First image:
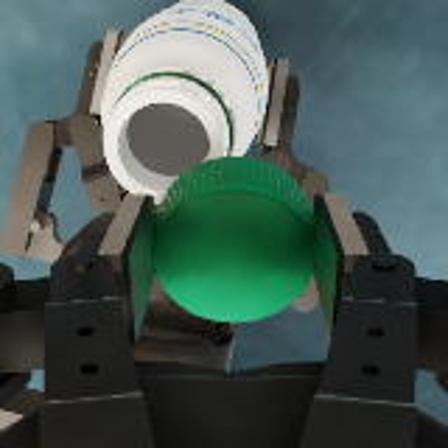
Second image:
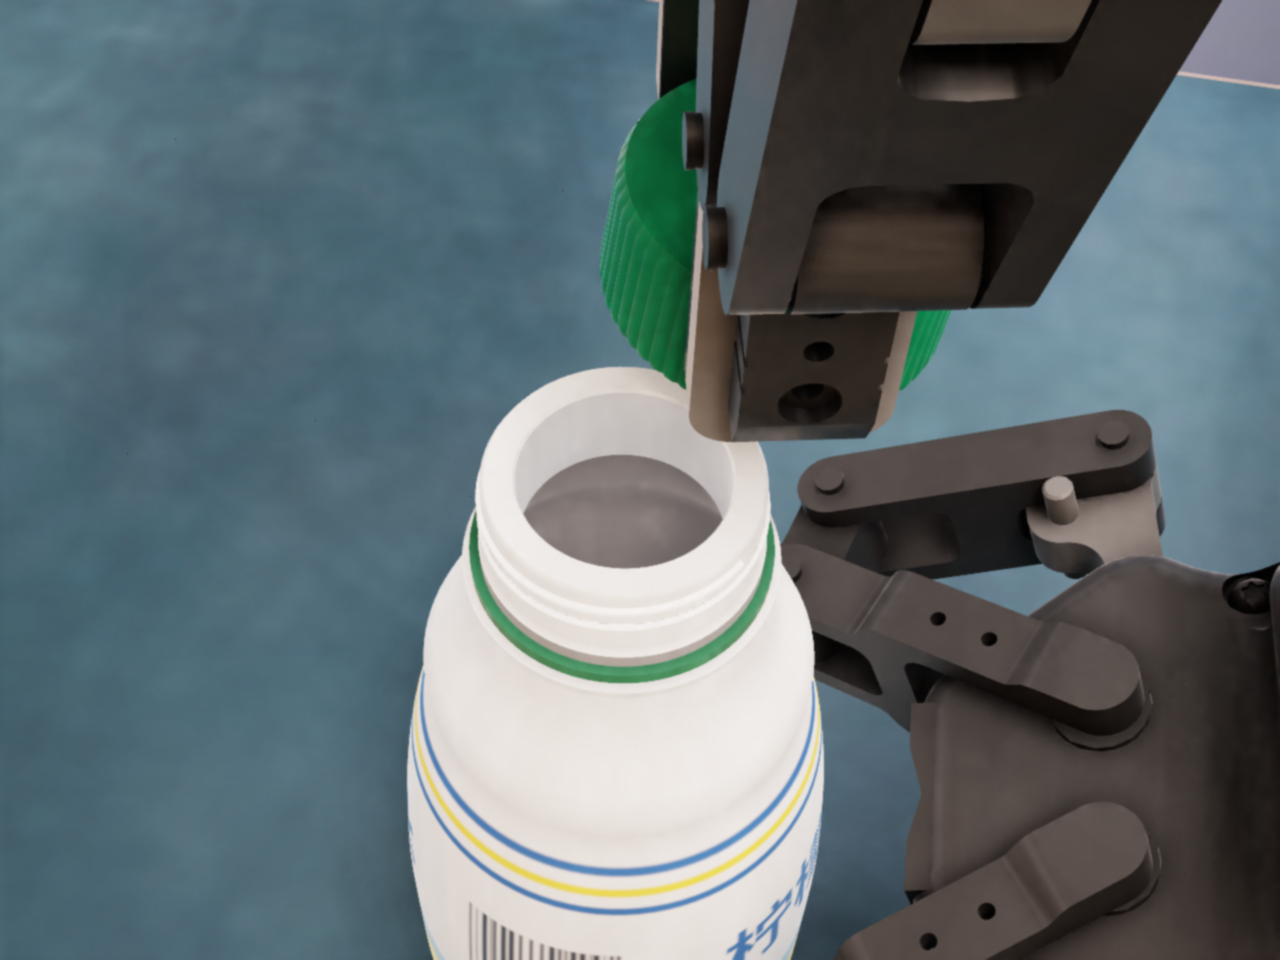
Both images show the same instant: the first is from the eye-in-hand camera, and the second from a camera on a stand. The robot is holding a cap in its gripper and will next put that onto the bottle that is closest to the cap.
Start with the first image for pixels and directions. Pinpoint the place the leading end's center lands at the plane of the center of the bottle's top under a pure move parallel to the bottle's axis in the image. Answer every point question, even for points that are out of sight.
[234, 210]

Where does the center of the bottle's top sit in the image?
[163, 148]

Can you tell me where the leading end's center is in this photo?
[234, 226]

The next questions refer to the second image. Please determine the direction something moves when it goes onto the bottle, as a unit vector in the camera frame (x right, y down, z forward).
[-0.02, 0.59, 0.81]

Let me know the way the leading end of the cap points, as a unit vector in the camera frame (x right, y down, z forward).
[-0.14, 0.60, 0.79]

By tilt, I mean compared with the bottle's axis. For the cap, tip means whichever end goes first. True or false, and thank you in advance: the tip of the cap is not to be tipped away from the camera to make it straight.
False

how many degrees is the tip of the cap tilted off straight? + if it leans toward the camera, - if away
+2°

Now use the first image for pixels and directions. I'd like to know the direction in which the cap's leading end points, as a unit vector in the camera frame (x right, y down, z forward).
[0.02, -0.31, 0.95]

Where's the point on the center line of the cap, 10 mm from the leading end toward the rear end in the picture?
[234, 246]

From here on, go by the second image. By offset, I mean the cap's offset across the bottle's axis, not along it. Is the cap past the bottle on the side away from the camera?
Yes

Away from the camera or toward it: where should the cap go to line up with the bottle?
Toward it

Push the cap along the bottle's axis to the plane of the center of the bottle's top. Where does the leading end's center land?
[764, 343]

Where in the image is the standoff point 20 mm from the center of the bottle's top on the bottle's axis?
[627, 365]

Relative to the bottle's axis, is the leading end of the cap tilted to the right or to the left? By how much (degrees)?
6° left

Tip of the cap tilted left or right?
Left

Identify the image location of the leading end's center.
[772, 284]

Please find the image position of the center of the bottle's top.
[624, 474]

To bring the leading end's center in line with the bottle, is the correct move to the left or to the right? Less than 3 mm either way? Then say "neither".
Left

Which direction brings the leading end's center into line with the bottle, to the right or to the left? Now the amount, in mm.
15.7 mm left

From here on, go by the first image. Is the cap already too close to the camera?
No

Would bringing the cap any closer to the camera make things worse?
No
